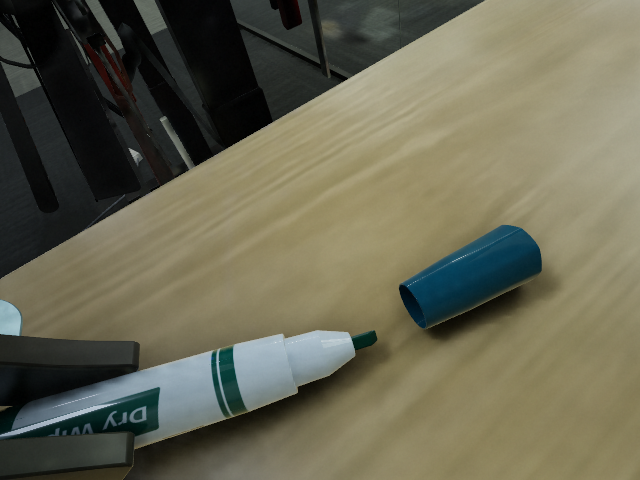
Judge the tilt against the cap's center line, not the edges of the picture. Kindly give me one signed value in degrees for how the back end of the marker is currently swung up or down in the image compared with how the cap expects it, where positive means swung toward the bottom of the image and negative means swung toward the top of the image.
-10°

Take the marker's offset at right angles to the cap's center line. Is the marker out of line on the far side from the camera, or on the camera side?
On the far side from the camera, 2 mm.

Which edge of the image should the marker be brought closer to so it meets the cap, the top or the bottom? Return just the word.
top

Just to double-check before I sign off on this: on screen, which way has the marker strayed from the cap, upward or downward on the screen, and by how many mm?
Downward, 3 mm

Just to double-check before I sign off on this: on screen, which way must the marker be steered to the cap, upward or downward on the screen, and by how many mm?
Upward, 3 mm
